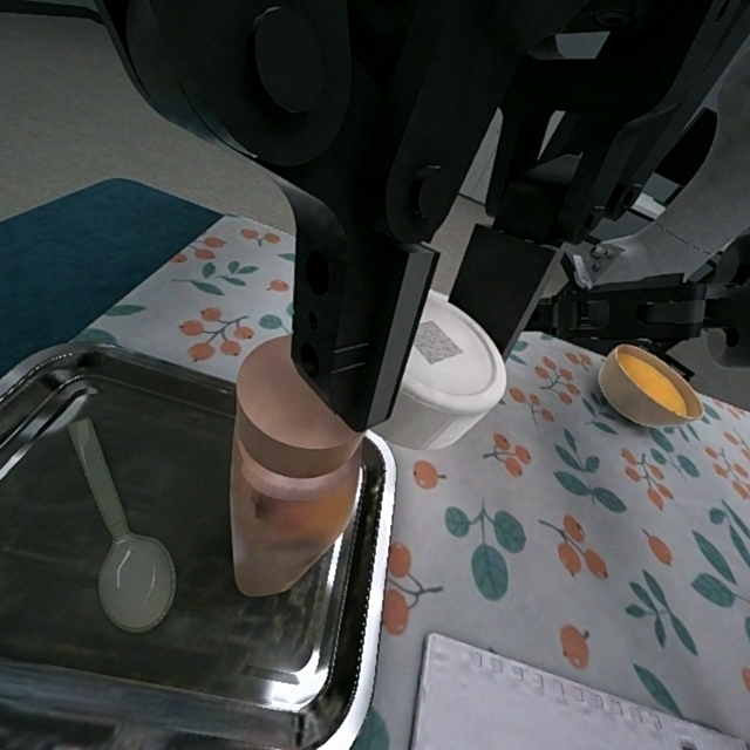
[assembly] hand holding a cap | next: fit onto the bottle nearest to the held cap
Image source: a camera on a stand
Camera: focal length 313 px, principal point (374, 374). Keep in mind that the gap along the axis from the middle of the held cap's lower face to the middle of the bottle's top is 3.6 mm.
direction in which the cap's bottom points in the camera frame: [-0.37, 0.62, 0.70]
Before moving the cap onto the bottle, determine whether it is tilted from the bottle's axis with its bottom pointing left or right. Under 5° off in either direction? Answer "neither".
neither
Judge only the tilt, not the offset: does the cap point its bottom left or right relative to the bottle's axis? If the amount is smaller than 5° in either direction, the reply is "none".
none
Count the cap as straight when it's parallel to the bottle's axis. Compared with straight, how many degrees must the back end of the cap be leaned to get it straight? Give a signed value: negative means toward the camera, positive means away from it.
-1.7°
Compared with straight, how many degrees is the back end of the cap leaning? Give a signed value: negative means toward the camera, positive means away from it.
+1.7°
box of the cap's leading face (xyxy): [333, 330, 468, 451]
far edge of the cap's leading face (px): (417, 341)
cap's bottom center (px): (404, 383)
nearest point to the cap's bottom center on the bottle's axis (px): (315, 375)
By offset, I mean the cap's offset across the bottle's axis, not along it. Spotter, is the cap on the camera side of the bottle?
No
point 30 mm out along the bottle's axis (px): (339, 291)
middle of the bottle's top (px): (312, 383)
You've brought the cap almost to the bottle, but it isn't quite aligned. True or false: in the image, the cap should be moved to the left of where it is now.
True
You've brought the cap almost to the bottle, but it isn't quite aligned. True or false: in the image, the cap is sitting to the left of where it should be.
False
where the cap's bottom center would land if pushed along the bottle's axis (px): (399, 390)
